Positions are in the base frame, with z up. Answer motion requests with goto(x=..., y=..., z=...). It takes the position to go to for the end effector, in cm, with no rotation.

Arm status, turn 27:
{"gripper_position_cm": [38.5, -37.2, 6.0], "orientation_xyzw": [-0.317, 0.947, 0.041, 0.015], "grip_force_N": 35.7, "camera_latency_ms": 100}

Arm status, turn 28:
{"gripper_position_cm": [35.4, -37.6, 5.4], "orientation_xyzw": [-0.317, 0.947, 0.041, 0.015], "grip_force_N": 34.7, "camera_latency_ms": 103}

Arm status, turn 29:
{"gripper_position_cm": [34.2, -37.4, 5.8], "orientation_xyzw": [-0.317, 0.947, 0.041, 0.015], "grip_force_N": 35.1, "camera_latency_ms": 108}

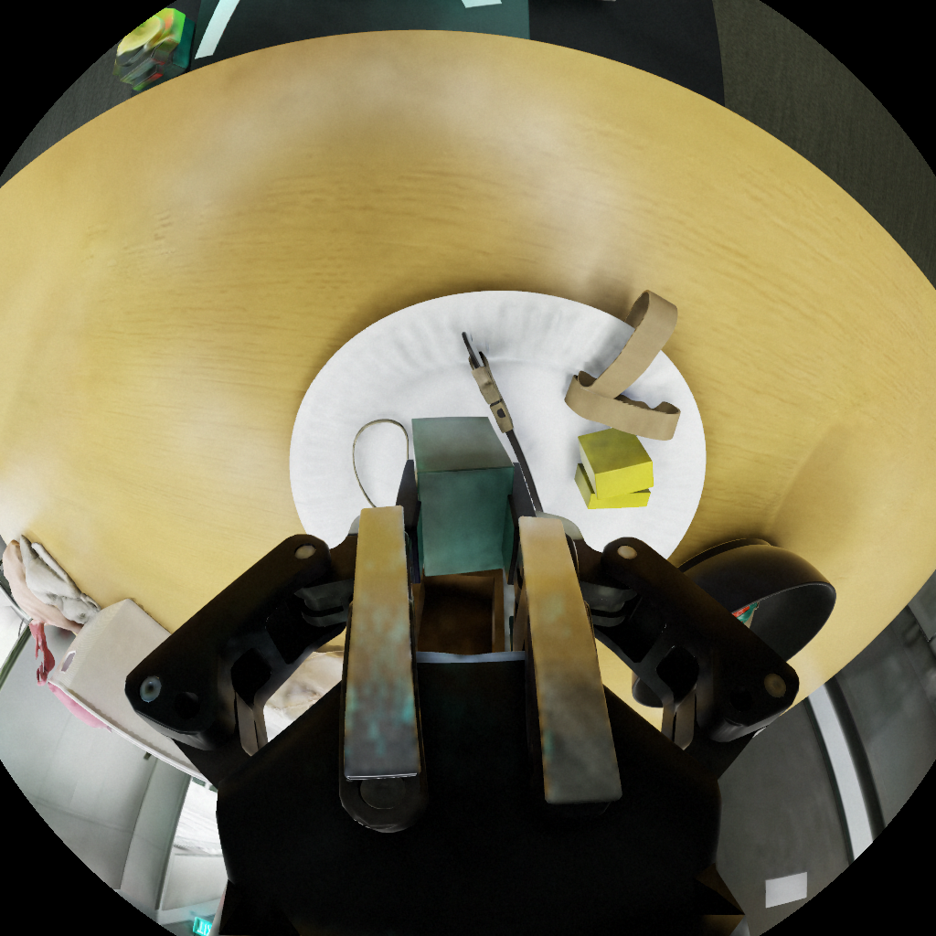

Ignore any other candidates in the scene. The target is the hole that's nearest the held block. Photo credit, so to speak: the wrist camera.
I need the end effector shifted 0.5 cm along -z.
goto(x=34.2, y=-37.4, z=5.3)
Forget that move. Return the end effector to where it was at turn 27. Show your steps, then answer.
Now at [34.2, -37.4, 5.8]
Move by [4.3, 0.2, 0.2]
x: 34.2 + 4.3 = 38.5
y: -37.4 + 0.2 = -37.2
z: 5.8 + 0.2 = 6.0
So: goto(x=38.5, y=-37.2, z=6.0)
